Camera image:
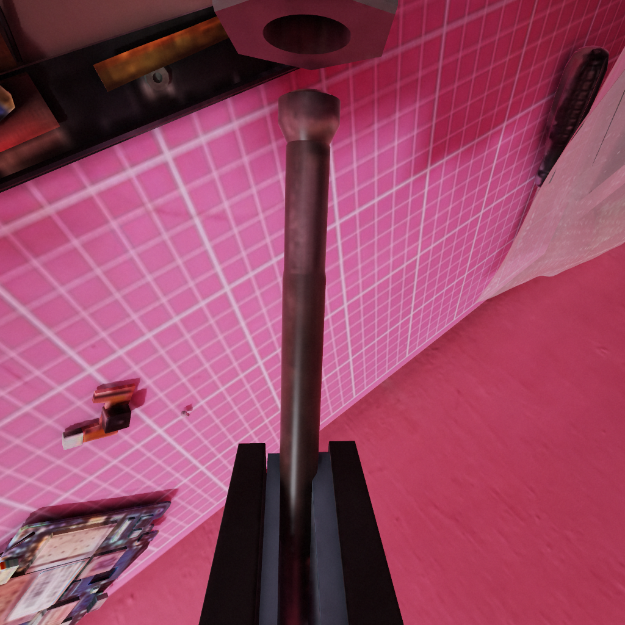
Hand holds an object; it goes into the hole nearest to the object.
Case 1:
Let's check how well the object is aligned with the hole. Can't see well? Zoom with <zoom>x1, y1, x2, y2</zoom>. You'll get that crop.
<zoom>40, 0, 430, 390</zoom>
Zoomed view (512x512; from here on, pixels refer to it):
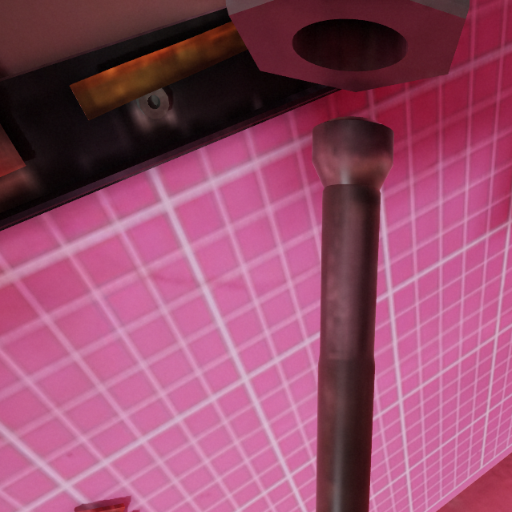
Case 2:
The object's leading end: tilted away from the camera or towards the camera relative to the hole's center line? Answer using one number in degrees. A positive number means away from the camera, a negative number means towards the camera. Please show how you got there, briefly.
If it were straight, the object would be seen about 75° from end-on
It's seen about 74° from end-on
Its rear end leans 75 - 74 = 1° towards the camera, so its leading end points away from the camera
Answer: 1
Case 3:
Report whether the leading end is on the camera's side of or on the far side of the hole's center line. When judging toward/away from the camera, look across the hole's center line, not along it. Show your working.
Leading end at [353, 125], hole at [350, 48]
Gap along the axis ≈ 2.7 mm
Pushed straight in, it lands at [354, 93]
Its miss has a component of 44.5 px away from the camera
Scale that way ≈ 4.83 px/mm
Offset = 44.5 / 4.83 = 9.2 mm
Answer: Far side
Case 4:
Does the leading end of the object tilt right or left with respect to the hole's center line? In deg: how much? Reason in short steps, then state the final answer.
Leading end at [353, 125]
30 mm back along its center line: [344, 436]
If it were straight, that would be at [345, 435]
The difference has a component of 0.7 px left
At about 9.41 px/mm, that's 0.7 / 9.41 = 0.1 mm
Its rear end leans asin(0.1 / 30) = 0° that way
Answer: 0°
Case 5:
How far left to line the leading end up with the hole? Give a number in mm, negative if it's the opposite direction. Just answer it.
0.4
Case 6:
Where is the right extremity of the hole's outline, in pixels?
[408, 50]
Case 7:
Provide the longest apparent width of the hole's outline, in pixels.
117 px
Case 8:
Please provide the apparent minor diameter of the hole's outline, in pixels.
52 px
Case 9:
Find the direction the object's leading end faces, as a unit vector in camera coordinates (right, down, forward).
[0.03, -0.97, -0.23]
